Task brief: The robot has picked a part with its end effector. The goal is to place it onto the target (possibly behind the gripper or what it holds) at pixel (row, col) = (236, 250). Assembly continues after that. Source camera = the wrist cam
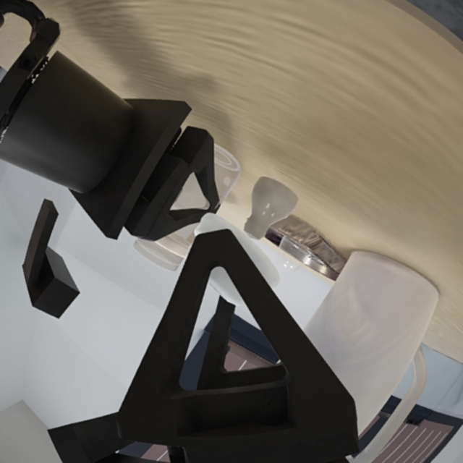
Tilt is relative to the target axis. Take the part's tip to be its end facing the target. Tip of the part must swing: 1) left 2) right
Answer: 1

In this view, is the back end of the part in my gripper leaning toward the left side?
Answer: Yes

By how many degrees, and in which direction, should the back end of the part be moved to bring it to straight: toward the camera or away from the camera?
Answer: 14°, away from the camera
